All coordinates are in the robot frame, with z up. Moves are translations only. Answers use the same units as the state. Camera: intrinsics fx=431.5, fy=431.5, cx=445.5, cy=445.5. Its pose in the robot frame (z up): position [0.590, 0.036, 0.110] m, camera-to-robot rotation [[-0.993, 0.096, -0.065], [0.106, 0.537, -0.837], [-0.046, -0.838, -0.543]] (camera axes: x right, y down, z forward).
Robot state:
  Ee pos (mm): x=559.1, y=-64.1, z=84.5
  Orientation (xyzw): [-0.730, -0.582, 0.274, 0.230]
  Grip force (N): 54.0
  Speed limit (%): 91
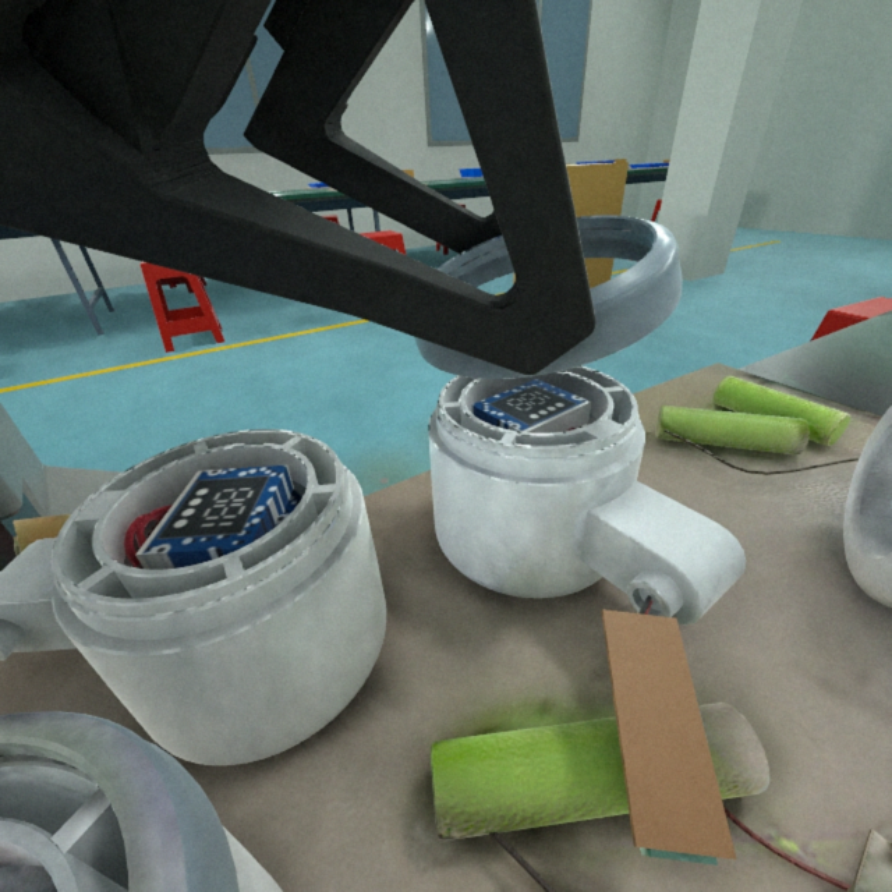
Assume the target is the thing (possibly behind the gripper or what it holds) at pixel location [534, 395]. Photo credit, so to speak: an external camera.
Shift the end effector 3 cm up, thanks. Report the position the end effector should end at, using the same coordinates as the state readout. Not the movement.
x=559.1, y=-64.1, z=114.5
